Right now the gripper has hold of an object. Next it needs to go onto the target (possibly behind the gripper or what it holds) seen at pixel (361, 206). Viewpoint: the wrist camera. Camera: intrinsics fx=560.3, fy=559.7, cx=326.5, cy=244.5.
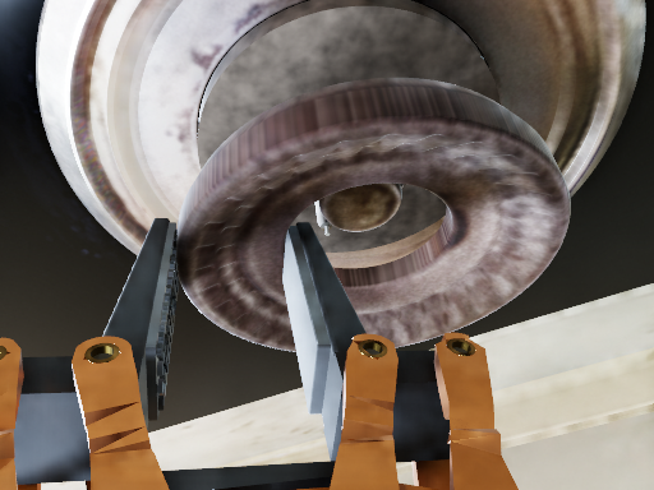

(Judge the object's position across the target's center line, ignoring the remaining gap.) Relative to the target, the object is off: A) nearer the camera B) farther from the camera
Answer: B
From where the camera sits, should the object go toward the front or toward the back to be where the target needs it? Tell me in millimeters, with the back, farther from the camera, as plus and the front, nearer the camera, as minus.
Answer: -2.5 mm
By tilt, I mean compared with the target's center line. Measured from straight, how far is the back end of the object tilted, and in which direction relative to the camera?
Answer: 5°, away from the camera
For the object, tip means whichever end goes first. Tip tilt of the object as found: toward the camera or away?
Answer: As found, the tip is tilted 5° toward the camera.
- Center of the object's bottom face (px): (365, 221)
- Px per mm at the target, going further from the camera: 2.1
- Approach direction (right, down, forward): [-0.10, -0.74, 0.66]
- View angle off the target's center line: 45°
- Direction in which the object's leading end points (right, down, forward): [-0.11, -0.80, 0.59]
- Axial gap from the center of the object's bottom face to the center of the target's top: 5.2 mm
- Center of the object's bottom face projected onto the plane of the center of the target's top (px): (363, 211)
